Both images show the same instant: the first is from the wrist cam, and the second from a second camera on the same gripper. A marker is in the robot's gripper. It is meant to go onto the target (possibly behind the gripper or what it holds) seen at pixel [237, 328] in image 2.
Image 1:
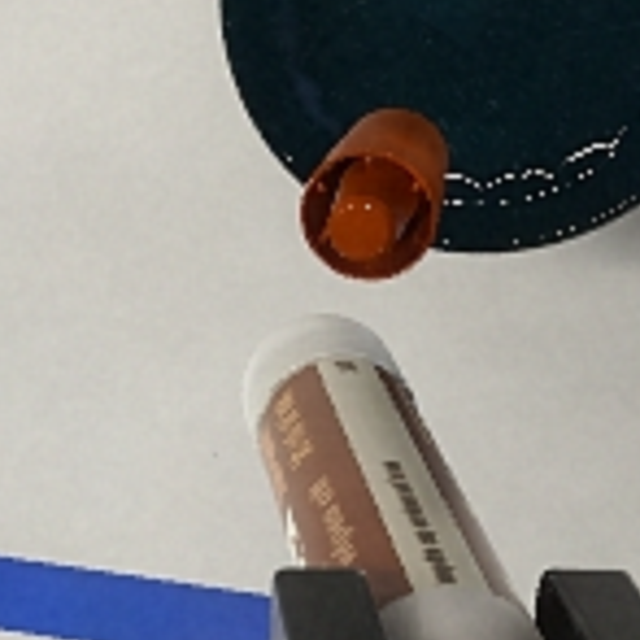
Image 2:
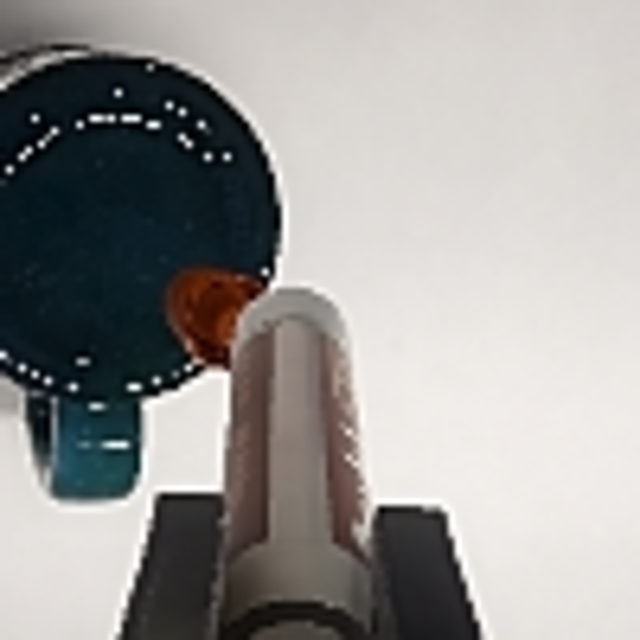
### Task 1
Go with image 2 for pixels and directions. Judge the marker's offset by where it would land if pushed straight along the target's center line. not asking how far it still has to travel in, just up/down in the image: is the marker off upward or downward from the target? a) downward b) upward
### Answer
b
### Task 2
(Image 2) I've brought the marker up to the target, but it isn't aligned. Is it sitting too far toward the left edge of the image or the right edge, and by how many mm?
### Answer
The left edge, 1.5 mm
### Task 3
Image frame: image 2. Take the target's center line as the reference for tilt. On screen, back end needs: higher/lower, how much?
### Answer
Higher, 8°
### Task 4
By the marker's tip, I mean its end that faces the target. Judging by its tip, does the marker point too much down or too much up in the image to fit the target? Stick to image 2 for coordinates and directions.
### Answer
up
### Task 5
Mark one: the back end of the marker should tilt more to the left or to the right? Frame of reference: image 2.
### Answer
right
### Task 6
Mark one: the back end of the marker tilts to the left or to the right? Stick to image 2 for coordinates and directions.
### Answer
left
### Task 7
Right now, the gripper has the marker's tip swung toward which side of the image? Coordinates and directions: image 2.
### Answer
Right
